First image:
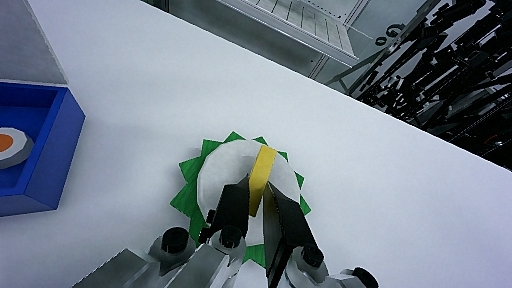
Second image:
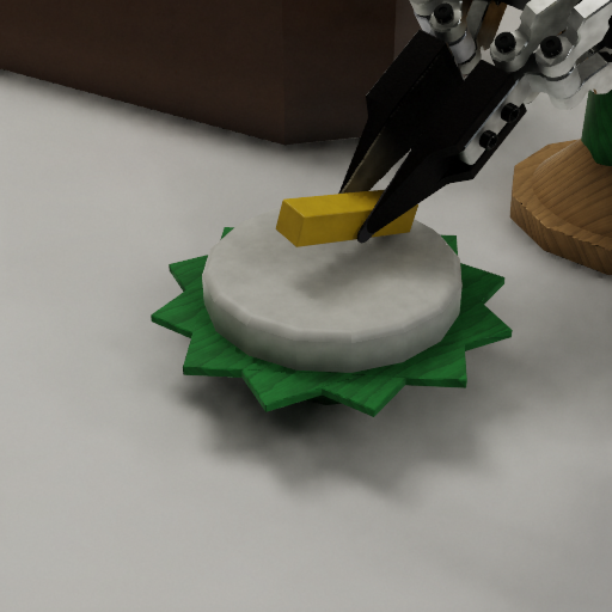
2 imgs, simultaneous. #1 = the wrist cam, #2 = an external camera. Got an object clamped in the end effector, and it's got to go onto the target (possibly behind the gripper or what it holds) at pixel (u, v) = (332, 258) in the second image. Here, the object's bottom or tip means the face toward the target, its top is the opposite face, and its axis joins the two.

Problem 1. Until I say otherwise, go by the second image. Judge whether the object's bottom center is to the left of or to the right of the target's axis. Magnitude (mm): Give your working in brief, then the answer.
Bottom at (344, 231), target at (332, 258)
Gap along the axis ≈ 8.4 mm
Pushed straight on, it lands at (344, 256)
Its miss has a component of 11.6 px to the right
Scale that way ≈ 3.37 px/mm
Offset = 11.6 / 3.37 = 3.4 mm
=> right, 3.4 mm

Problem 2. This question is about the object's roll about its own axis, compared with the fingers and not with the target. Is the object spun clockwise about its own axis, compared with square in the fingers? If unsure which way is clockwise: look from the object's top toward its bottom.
yes

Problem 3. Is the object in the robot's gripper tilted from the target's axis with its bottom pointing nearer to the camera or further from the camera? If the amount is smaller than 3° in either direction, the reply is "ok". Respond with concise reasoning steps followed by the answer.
If it were straight, the object would be seen about 60° from end-on
It's seen about 65° from end-on
Its top leans 65 - 60 = 5° further from the camera, so its bottom points nearer to the camera
=> nearer

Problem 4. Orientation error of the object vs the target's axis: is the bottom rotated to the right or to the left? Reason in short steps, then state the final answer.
Bottom at (344, 231)
10 mm back along its center line: (353, 201)
If it were straight, that would be at (345, 201)
The difference has a component of 8.3 px to the right
At about 3.48 px/mm, that's 8.3 / 3.48 = 2.4 mm
Its top leans asin(2.4 / 10) = 14° that way, so its bottom points to the left
=> left

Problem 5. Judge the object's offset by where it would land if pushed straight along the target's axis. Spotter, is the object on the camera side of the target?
No

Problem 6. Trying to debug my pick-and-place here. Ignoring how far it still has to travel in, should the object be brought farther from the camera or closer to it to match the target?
Closer
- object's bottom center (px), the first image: (256, 181)
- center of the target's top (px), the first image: (254, 181)
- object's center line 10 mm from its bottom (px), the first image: (259, 177)
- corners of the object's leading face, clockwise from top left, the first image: (259, 149), (273, 155), (252, 218), (235, 211)
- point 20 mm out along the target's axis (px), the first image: (265, 169)
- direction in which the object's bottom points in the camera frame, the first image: [-0.18, 0.40, 0.90]
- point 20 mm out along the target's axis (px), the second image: (333, 198)
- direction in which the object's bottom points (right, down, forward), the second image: [-0.23, 0.84, 0.49]
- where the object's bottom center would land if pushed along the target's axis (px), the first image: (252, 185)

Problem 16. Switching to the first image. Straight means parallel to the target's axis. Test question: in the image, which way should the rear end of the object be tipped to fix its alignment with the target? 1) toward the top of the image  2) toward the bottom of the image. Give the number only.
1

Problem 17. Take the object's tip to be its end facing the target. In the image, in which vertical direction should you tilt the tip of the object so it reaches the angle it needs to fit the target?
Down

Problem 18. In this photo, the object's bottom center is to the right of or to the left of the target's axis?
left

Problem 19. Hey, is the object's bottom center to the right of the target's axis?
no
